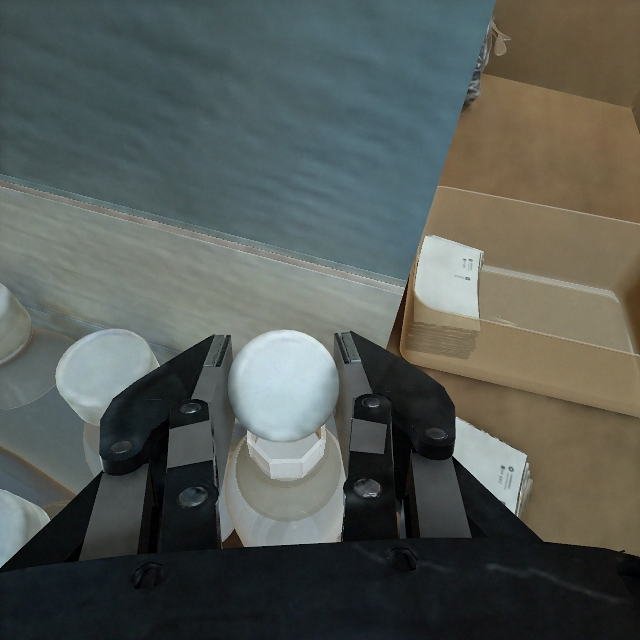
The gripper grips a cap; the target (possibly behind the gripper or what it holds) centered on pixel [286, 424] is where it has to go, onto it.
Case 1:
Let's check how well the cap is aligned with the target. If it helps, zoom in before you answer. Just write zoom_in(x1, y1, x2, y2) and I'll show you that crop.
zoom_in(210, 310, 430, 530)
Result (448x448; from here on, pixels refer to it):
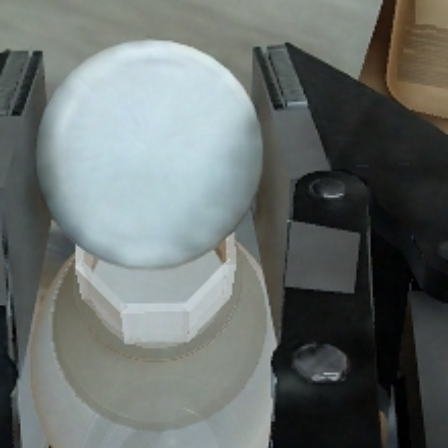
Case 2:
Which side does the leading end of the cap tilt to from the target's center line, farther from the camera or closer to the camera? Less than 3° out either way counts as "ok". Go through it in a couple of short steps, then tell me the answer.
If it were straight, the cap would be seen about 28° from end-on
It's seen about 7° from end-on
Its back end leans 28 - 7 = 21° closer to the camera, so its leading end points farther from the camera
Answer: farther
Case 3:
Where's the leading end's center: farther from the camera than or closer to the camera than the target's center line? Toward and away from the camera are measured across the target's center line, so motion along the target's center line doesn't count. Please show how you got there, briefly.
Leading end at (150, 163), target at (155, 233)
Gap along the axis ≈ 9.8 mm
Pushed straight on, it lands at (151, 192)
Its miss has a component of 41.4 px farther from the camera
Scale that way ≈ 5.72 px/mm
Offset = 41.4 / 5.72 = 7.2 mm
Answer: farther
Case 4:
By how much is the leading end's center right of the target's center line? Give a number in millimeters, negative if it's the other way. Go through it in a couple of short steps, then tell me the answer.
Leading end at (150, 163), target at (155, 233)
Gap along the axis ≈ 9.8 mm
Pushed straight on, it lands at (151, 192)
Its miss has a component of 2.2 px left
Scale that way ≈ 6.19 px/mm
Offset = 2.2 / 6.19 = 0.4 mm
Answer: -0.4
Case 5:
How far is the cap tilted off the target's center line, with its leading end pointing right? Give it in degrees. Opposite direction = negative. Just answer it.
0
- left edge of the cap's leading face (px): (45, 168)
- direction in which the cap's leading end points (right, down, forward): [-0.08, 0.28, 0.96]
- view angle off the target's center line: 24°
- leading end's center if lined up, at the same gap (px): (154, 206)
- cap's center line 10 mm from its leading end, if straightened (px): (149, 130)
